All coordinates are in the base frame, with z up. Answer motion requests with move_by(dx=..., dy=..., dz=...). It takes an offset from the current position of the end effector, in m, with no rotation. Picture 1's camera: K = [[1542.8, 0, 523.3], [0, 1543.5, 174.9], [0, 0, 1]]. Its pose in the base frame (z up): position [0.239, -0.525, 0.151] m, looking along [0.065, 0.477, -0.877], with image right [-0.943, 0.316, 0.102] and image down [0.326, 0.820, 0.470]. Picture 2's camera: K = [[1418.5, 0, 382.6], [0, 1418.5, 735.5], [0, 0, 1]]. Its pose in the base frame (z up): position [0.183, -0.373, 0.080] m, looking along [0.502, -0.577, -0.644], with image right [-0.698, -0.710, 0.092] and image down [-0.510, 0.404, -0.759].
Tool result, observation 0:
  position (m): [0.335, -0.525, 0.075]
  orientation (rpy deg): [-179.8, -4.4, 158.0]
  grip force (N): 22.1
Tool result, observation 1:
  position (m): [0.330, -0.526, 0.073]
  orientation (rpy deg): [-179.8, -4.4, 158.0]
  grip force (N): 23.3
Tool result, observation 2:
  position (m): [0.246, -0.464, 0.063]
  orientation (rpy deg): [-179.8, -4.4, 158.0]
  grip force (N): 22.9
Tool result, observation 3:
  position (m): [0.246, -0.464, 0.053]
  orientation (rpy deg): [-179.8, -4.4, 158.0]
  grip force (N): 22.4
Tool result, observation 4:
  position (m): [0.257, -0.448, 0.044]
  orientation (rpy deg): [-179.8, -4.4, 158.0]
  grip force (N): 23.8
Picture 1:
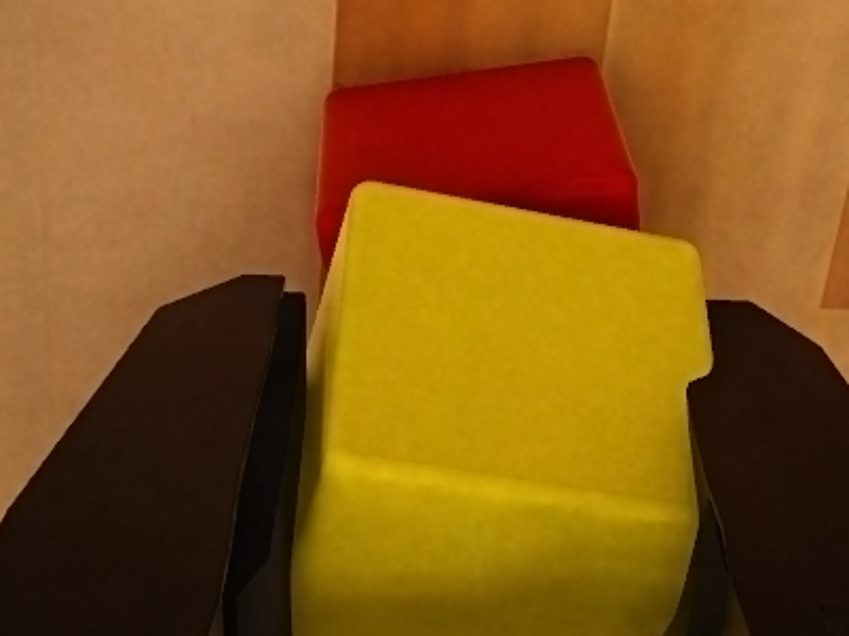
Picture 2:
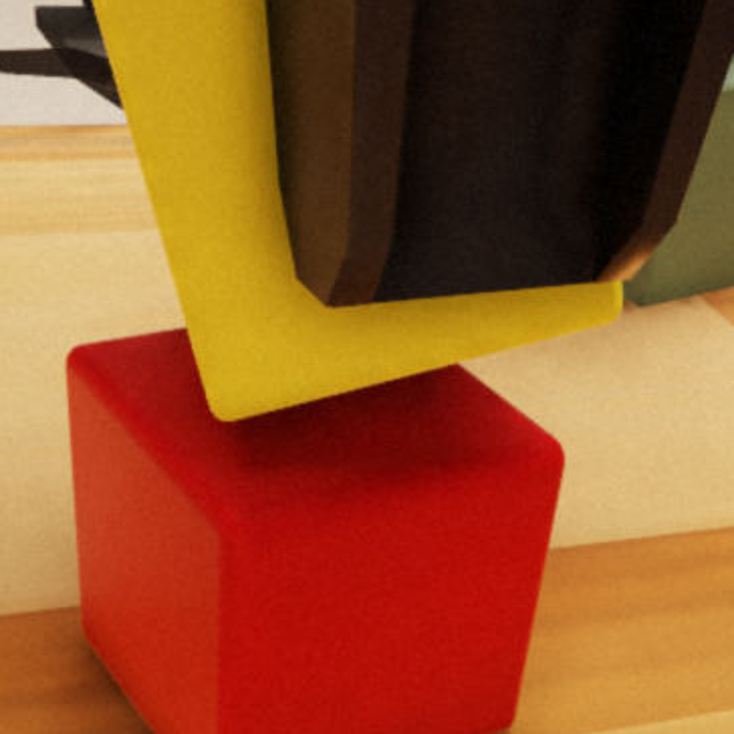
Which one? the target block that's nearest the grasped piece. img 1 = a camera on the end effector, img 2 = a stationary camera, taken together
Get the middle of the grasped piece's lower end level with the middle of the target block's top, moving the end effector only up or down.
move_by(dx=0.000, dy=0.000, dz=-0.007)
